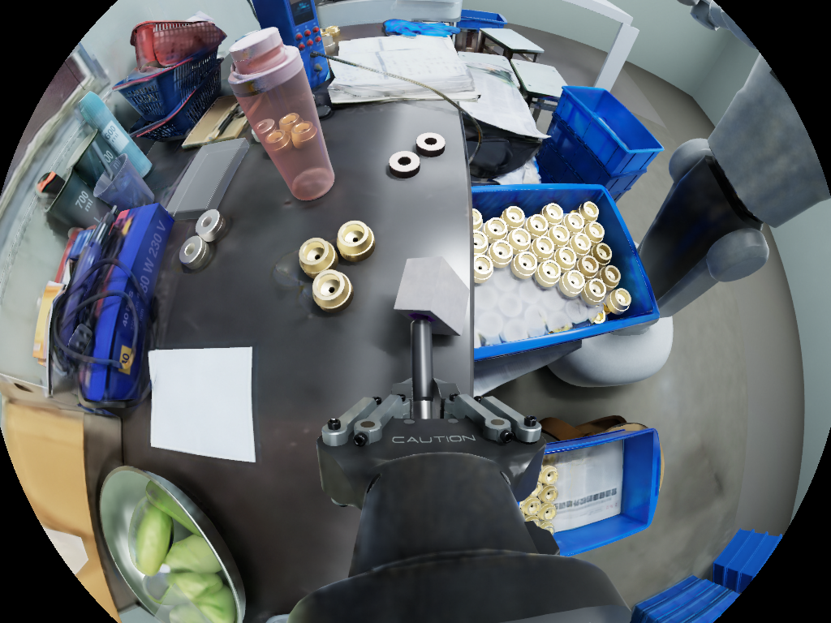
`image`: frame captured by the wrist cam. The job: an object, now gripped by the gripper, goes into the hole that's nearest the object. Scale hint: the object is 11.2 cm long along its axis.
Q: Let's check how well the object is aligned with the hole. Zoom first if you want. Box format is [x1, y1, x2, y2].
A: [360, 280, 460, 380]
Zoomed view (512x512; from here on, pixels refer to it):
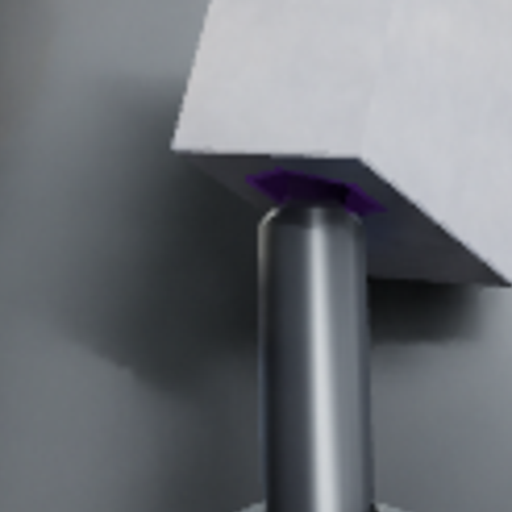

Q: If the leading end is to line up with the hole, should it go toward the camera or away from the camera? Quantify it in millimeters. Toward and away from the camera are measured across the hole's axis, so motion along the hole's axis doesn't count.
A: Can't tell exactly from this view: probably between 8.0 mm toward and 2.0 mm away. A closer look or another angle would help.
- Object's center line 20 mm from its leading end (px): (314, 332)
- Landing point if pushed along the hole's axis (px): (315, 198)
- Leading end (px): (311, 214)
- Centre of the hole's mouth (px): (314, 194)
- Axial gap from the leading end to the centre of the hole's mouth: 2.7 mm

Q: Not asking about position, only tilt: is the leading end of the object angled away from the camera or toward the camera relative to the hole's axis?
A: Away

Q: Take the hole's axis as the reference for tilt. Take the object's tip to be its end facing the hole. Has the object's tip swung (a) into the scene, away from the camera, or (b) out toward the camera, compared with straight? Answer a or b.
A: a
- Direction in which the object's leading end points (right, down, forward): [-0.01, -0.90, 0.44]

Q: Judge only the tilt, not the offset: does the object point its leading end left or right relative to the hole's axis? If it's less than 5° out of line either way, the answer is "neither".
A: Left

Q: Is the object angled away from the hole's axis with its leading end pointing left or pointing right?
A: Left
